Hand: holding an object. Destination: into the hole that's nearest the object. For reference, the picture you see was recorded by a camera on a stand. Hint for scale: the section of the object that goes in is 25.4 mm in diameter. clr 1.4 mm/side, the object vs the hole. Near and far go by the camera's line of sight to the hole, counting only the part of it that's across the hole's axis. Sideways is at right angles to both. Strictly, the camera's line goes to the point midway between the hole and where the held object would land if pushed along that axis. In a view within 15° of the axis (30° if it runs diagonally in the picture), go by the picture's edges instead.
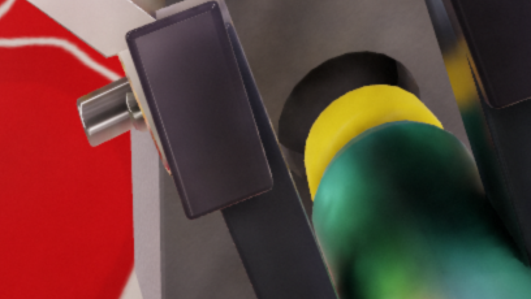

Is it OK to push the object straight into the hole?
Not yet. Swing the object's tail end 3° to the right and 4° nearer to the camera, pivoting on its leading end. Shift the object 2 mm further from the camera. Then push it straight in.
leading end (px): [364, 135]
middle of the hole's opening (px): [351, 121]
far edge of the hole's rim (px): [385, 170]
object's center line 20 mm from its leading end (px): [406, 207]
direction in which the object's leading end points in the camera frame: [-0.36, -0.53, 0.77]
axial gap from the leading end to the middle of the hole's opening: 8 mm
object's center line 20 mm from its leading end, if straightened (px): [408, 199]
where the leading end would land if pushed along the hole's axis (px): [348, 112]
